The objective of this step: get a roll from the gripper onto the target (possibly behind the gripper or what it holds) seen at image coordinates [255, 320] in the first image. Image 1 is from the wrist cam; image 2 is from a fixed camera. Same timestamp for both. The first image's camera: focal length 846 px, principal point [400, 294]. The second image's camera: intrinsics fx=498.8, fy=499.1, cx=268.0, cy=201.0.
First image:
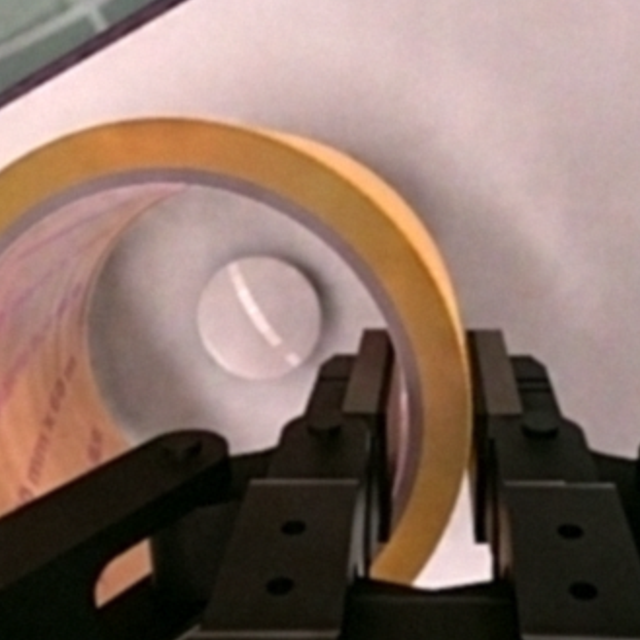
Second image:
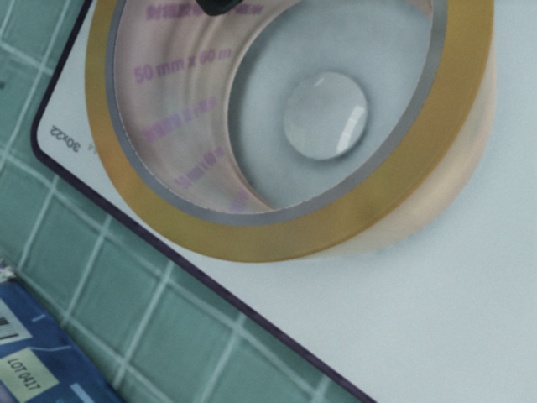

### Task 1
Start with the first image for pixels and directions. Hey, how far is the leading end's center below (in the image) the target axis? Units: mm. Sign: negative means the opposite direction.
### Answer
4.8
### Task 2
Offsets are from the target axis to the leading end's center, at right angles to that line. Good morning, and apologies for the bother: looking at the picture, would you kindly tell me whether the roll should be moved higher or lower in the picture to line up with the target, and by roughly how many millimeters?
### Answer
Higher, by 4.8 mm
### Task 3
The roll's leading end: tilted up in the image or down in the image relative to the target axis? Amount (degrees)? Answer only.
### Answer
Up, 1°
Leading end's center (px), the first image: [249, 343]
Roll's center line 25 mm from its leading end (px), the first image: [223, 371]
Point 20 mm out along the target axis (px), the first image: [235, 338]
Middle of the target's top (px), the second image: [320, 113]
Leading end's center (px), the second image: [331, 104]
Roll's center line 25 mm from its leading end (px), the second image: [302, 81]
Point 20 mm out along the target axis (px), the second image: [296, 97]
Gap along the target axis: 2.7 mm
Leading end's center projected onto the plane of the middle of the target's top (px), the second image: [333, 106]
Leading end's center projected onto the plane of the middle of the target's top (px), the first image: [252, 341]
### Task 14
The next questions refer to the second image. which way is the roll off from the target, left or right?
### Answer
right
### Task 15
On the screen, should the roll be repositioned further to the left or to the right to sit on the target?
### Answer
It should be repositioned further to the left.
